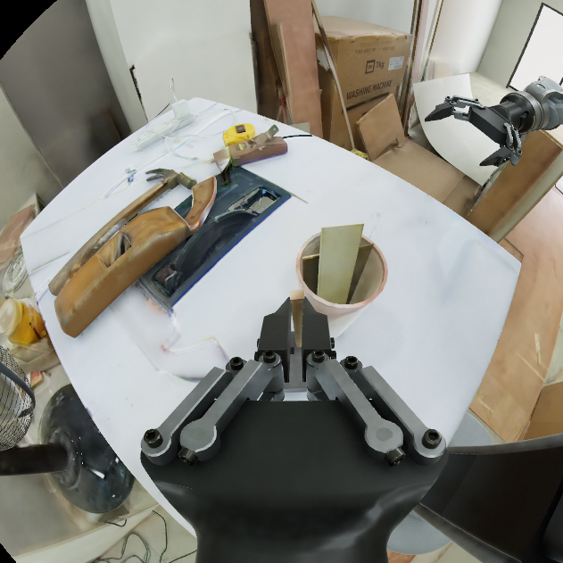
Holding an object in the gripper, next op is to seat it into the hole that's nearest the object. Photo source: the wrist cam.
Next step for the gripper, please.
Turn the object 3° clockwise, as seen from its top. Move the object 11 mm left and 6 mm down in the image. Then push it straight in.

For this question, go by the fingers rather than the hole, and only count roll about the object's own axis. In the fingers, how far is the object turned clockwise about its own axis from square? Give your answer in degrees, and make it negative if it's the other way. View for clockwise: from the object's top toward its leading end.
-5

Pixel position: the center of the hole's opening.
[289, 350]

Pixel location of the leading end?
[300, 344]

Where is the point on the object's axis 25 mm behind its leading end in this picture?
[300, 336]

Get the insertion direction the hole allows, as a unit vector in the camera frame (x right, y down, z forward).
[-0.05, 0.41, 0.91]

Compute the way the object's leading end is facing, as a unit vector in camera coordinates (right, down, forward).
[-0.03, 0.41, 0.91]

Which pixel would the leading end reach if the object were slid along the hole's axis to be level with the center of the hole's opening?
[300, 345]
